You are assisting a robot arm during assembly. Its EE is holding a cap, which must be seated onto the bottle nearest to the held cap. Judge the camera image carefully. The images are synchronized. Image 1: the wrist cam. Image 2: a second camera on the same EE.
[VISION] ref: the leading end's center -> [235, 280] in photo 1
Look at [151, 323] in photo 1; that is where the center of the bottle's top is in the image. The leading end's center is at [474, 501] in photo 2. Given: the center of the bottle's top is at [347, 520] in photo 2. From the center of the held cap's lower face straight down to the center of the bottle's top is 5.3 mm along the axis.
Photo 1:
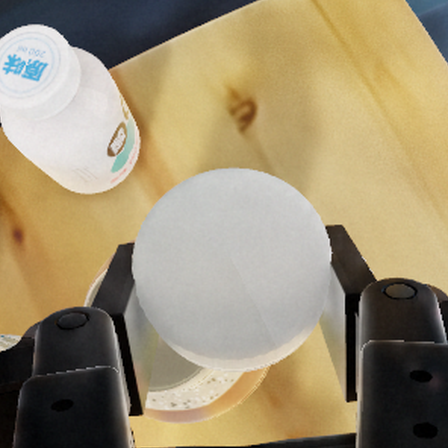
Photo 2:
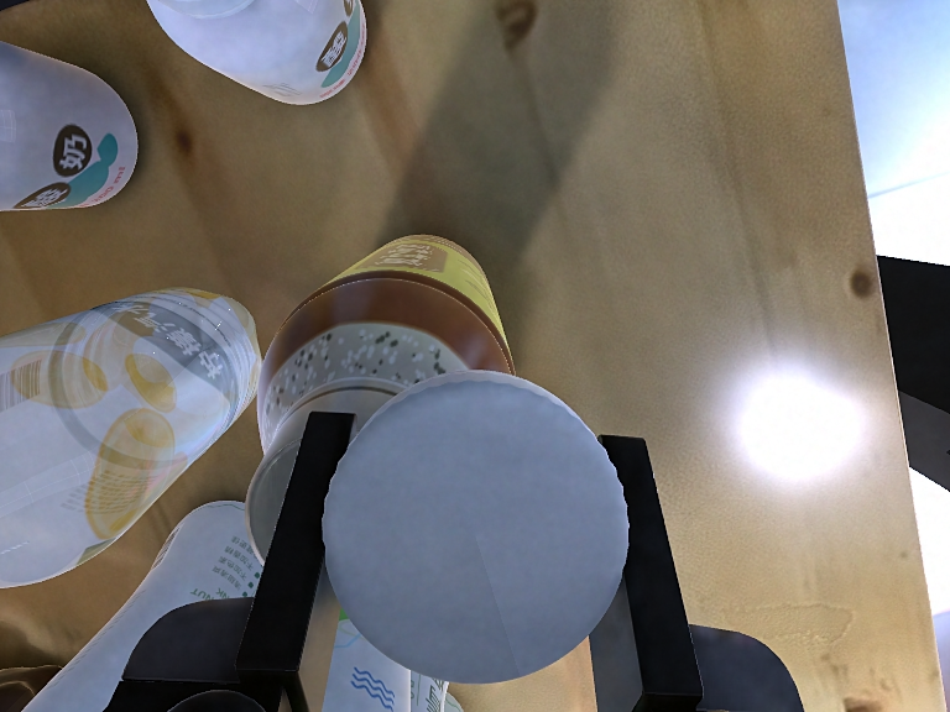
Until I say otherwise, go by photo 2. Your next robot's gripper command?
Tilt the cap's back end 2.7° right and 11.4° away from the camera, pivoting on its leading end. Move the cap 18.6 mm left and 9.2 mm away from the camera. Then slide it straight on.
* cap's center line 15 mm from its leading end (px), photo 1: [230, 258]
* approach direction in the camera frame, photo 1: [0.06, 0.12, 0.99]
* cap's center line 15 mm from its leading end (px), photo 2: [475, 535]
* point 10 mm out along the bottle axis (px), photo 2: [335, 555]
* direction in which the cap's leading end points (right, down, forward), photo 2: [-0.01, -0.05, 1.00]
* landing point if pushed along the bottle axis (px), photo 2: [474, 485]
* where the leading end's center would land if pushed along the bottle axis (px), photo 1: [235, 282]
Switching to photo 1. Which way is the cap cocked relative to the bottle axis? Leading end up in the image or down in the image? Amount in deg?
down, 11.4°
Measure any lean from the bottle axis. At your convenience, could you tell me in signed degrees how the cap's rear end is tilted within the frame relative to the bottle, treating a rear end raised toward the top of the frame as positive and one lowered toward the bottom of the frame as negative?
+11.4°
